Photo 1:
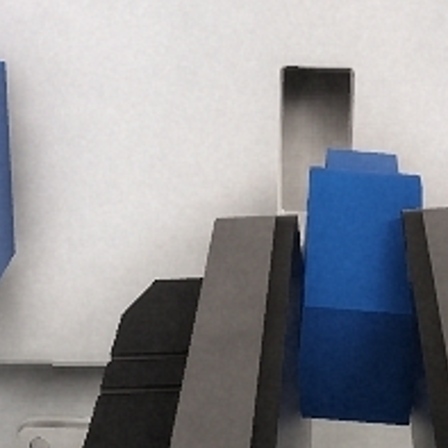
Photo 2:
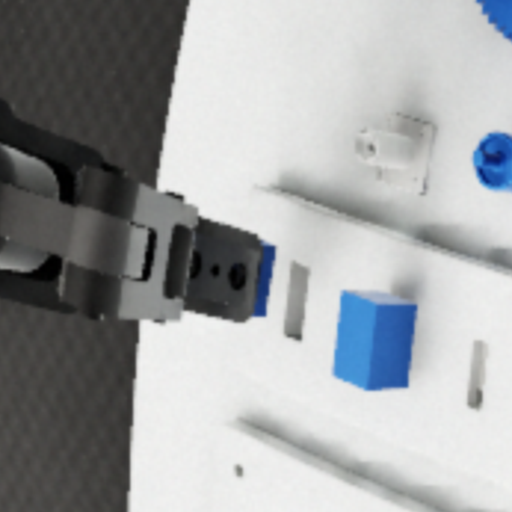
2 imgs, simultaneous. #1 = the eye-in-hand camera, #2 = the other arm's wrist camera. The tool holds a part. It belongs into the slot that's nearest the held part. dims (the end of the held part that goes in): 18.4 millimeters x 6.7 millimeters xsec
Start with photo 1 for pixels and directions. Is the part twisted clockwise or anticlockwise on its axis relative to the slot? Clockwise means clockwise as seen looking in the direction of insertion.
Clockwise
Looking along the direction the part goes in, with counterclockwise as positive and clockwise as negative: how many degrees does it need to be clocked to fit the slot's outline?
4°
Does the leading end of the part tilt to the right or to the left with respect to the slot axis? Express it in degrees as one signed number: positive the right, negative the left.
1
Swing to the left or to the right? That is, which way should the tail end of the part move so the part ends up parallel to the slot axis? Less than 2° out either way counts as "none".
none
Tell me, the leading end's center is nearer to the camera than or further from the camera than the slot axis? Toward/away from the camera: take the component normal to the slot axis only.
Further
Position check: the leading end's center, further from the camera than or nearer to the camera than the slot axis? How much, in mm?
5 mm further
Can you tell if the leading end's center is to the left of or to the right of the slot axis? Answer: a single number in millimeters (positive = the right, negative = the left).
4
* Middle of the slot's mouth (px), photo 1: [315, 158]
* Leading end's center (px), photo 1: [353, 240]
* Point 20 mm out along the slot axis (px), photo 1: [314, 231]
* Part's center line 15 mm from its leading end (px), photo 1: [355, 307]
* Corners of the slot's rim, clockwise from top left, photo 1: [279, 68], [352, 69], [350, 244], [280, 244]
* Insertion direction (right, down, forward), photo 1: [0.01, -0.32, 0.95]
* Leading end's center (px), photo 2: [263, 277]
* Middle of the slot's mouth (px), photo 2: [295, 301]
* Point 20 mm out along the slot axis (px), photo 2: [243, 299]
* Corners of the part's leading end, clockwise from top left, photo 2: [260, 237], [277, 246], [265, 316], [249, 308]
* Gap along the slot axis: 10 mm
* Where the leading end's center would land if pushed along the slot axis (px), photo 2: [288, 278]
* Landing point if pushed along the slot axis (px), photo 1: [351, 204]
